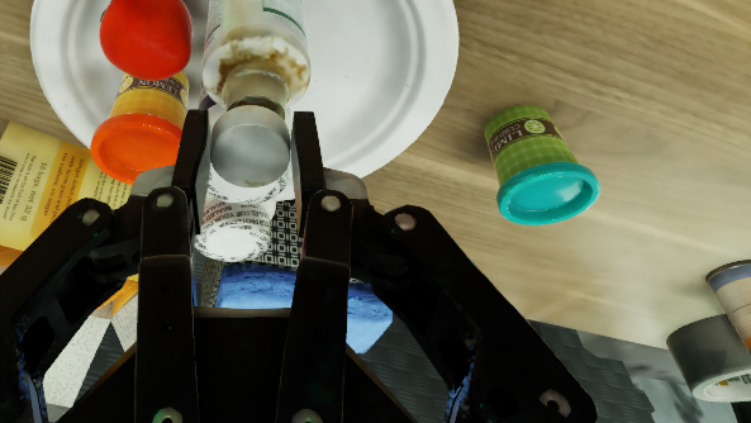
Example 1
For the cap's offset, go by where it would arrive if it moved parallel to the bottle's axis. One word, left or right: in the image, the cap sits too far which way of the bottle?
left
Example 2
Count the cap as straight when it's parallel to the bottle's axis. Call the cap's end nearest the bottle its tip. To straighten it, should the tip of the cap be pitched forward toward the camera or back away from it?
The tip should be pitched forward toward the camera.
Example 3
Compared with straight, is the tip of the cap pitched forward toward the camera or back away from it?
The tip is pitched back away from the camera.
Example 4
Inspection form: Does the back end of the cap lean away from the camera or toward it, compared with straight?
The back end leans 13.3° toward the camera.
